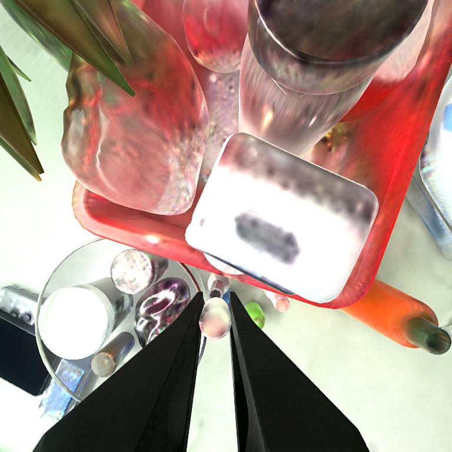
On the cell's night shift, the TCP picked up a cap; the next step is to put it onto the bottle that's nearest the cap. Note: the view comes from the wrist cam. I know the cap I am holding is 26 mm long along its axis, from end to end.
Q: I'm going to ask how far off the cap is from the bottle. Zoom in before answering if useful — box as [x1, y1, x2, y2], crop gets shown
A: [150, 250, 260, 360]
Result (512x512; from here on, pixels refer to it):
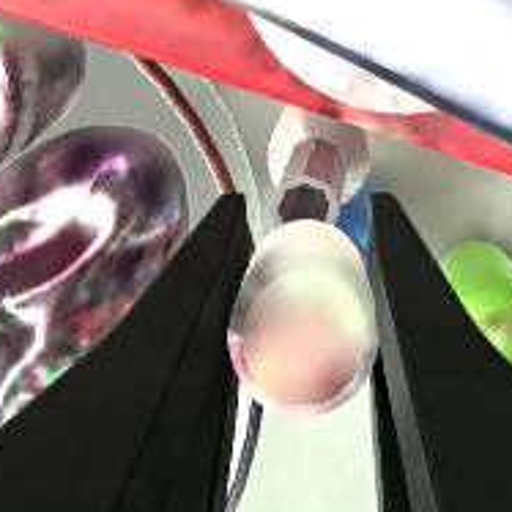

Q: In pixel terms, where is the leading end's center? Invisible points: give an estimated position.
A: [306, 281]

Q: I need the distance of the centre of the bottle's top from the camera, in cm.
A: 15.6 cm

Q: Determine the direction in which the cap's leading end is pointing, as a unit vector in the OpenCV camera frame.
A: [-0.05, 0.25, 0.97]

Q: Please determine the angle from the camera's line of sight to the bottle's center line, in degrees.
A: 22°

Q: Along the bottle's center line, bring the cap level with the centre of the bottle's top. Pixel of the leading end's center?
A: [324, 196]

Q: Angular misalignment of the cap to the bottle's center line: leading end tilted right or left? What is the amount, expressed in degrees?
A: left, 2°

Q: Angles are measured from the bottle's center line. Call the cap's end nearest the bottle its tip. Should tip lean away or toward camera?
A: toward

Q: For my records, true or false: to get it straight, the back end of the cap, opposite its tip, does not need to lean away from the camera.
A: False

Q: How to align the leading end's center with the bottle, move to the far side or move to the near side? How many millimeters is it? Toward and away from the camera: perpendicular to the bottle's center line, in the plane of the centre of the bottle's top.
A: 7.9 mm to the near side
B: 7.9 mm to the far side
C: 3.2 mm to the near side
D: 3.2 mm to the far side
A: D

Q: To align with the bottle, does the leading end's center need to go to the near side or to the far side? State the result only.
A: far side
